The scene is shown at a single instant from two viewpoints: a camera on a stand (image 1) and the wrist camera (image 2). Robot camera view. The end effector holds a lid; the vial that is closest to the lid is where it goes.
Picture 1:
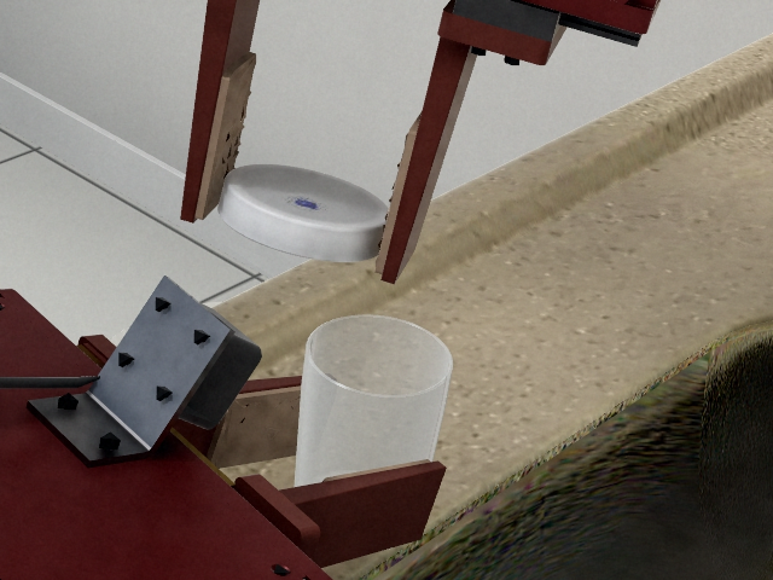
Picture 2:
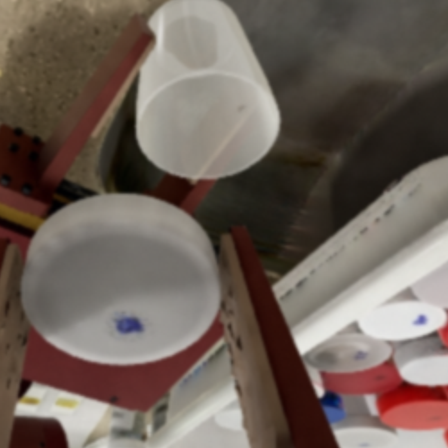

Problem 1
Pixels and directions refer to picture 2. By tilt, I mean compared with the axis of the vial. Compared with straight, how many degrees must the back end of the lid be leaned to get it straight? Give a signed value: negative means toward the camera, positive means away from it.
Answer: +12°

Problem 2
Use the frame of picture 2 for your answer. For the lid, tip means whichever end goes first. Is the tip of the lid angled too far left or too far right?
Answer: Too far left

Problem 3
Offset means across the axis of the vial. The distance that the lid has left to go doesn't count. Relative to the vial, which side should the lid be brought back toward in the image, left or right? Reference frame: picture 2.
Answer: Right

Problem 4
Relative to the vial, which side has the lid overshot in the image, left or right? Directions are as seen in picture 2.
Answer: Left

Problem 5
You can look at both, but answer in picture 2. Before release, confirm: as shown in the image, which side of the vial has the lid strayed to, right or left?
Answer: Left

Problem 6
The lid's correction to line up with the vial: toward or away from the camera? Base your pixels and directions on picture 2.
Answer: Toward

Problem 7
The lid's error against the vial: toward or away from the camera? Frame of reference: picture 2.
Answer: Away
